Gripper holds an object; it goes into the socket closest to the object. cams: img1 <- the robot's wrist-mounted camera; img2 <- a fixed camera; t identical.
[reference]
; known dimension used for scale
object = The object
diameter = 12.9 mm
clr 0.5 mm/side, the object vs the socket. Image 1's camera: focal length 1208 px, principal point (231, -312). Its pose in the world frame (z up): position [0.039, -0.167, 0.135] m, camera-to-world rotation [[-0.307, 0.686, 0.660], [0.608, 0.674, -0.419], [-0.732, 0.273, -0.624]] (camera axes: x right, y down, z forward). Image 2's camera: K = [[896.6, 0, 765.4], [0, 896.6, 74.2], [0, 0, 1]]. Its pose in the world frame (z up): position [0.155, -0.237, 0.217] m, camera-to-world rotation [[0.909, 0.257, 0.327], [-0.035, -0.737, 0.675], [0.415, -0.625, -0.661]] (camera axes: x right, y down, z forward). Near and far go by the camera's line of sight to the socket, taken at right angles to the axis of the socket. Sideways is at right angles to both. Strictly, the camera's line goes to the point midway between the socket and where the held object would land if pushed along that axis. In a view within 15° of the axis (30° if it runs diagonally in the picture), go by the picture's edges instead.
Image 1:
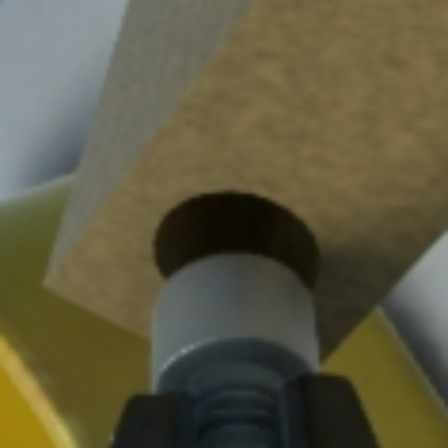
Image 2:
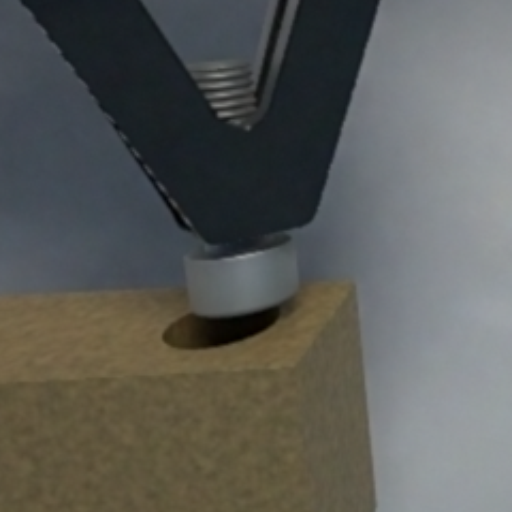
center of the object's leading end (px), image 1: (232, 306)
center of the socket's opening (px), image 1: (236, 256)
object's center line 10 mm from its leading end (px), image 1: (237, 423)
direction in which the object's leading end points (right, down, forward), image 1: [-0.04, -0.39, 0.92]
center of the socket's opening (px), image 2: (223, 323)
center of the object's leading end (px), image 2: (246, 301)
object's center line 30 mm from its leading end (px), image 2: (219, 84)
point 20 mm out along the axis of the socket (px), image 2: (204, 183)
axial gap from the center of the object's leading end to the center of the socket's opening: 2.3 mm
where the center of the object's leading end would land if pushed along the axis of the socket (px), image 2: (248, 317)
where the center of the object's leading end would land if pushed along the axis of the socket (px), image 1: (235, 283)

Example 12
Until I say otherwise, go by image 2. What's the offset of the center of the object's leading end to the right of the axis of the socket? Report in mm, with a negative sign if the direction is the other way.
3.0

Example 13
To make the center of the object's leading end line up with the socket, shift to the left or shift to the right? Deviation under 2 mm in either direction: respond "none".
left

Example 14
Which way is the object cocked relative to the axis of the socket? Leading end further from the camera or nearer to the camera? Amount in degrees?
nearer, 8.3°

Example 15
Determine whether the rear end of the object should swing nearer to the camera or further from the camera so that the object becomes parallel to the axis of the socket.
nearer

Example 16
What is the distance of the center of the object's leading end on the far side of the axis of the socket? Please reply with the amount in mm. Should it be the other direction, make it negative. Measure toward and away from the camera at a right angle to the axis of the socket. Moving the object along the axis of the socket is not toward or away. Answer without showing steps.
0.2

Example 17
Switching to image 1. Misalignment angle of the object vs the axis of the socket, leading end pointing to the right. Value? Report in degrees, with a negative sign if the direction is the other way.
-8.3

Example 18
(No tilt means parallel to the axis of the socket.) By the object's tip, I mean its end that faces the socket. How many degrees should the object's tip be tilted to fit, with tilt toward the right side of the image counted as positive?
8.3°
